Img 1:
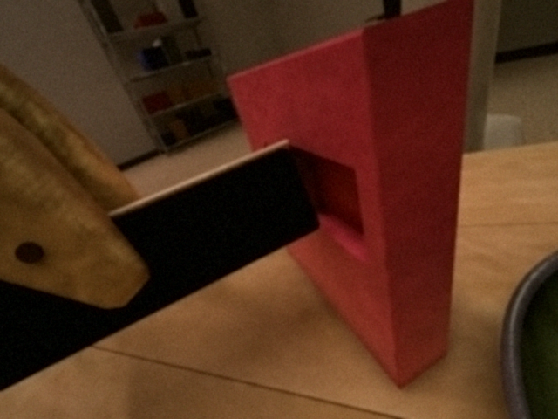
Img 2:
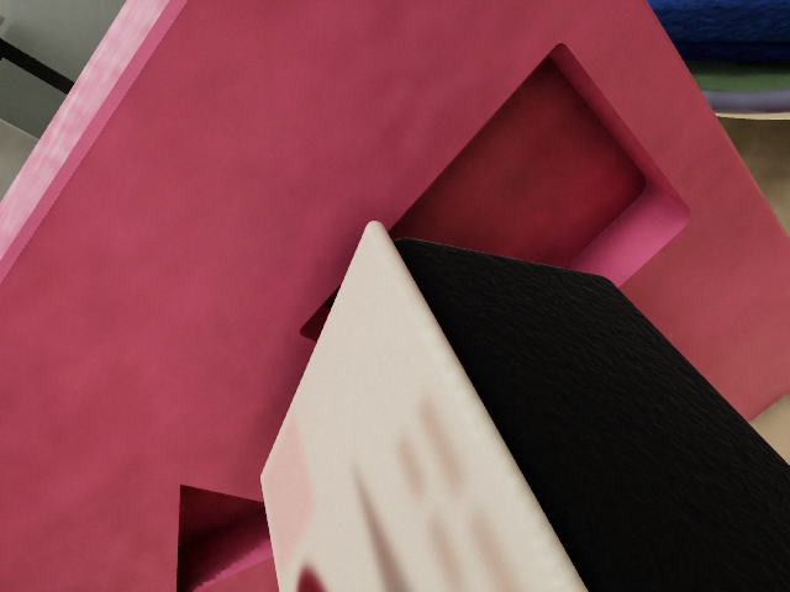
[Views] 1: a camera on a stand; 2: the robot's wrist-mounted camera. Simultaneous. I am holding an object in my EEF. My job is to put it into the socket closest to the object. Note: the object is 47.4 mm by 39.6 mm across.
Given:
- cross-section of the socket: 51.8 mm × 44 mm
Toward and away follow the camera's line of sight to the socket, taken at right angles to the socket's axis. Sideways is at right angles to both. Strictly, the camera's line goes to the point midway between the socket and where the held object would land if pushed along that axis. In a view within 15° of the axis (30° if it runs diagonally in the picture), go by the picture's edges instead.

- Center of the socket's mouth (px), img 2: (510, 270)
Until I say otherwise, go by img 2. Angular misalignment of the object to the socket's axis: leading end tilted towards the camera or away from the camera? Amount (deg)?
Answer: Towards, 1°
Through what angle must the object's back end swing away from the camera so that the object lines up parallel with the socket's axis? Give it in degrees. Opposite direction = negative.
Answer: -1
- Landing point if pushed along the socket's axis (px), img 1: (303, 179)
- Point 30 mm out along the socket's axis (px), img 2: (627, 416)
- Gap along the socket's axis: 7.4 mm
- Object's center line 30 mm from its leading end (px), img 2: (519, 562)
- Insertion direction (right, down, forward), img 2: [-0.31, -0.60, 0.74]
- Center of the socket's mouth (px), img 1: (324, 199)
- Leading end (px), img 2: (427, 374)
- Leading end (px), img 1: (290, 185)
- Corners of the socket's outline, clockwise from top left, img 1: (288, 144), (354, 168), (369, 267), (308, 217)
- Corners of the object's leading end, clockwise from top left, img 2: (367, 216), (606, 266), (464, 471), (258, 475)
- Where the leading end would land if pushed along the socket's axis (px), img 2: (410, 341)
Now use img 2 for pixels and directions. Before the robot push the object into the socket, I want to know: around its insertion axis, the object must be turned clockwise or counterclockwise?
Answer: Clockwise
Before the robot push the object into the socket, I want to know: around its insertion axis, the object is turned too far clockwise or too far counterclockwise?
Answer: Too far counterclockwise
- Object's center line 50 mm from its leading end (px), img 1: (194, 229)
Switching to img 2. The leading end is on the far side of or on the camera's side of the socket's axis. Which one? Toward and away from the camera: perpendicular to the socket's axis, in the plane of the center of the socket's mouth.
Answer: Far side
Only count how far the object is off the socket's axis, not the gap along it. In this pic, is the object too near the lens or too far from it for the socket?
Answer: Too far
